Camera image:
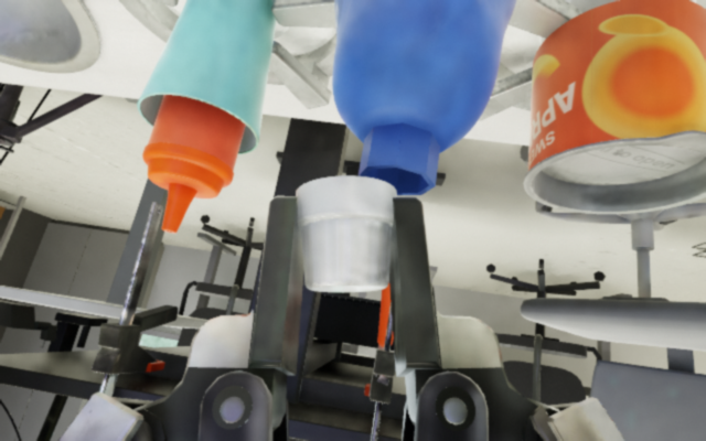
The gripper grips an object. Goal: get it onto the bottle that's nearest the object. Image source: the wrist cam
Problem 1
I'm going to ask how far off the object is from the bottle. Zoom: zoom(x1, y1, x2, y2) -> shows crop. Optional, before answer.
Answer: zoom(190, 50, 490, 350)
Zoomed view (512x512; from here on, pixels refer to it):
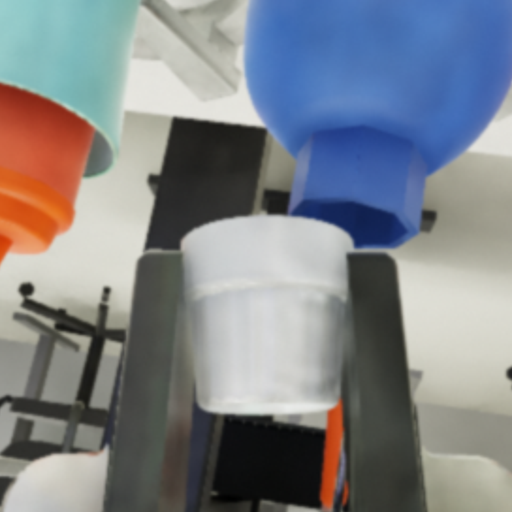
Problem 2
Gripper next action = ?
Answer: Tilt the object's back end 10° left, pivoting on its leading end. Move the object 12 mm right and 2 mm to the far side. Then push it straight on.
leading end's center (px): [267, 244]
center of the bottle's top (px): [352, 226]
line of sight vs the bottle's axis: 67°
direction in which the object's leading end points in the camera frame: [-0.01, -0.96, 0.26]
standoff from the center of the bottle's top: 6 mm
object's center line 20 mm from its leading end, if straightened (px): [242, 380]
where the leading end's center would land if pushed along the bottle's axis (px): [273, 208]
